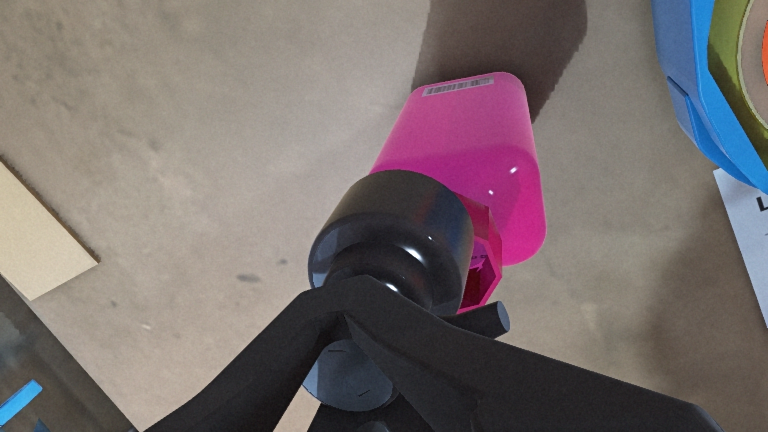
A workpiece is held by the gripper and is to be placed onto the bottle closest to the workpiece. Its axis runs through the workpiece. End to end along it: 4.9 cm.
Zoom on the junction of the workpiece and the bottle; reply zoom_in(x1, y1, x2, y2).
zoom_in(220, 22, 630, 432)
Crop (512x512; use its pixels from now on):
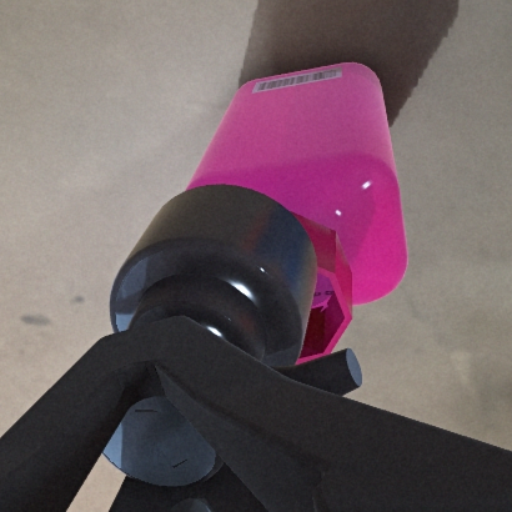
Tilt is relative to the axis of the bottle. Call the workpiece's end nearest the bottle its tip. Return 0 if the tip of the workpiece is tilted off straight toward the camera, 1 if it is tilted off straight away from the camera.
0
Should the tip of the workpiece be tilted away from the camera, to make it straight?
Yes
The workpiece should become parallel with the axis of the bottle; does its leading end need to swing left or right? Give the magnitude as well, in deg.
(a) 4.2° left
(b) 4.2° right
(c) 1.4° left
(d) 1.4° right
a
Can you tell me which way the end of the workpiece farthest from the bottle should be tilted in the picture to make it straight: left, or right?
Right
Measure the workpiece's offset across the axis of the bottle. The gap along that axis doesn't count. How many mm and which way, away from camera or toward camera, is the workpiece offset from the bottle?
12 mm toward the camera.
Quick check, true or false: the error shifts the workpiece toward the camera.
True
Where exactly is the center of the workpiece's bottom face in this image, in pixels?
(229,264)
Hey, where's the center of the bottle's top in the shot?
(281,313)
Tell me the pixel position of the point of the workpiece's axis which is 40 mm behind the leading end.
(172,397)
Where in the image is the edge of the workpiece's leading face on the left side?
(145,243)
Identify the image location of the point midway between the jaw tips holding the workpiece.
(164,388)
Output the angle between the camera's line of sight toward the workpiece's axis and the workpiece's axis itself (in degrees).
33.8°
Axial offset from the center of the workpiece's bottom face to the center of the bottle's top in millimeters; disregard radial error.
6 mm
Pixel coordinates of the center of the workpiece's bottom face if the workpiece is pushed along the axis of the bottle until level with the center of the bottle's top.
(232,250)
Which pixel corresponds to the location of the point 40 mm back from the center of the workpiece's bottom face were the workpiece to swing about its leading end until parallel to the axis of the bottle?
(192,393)
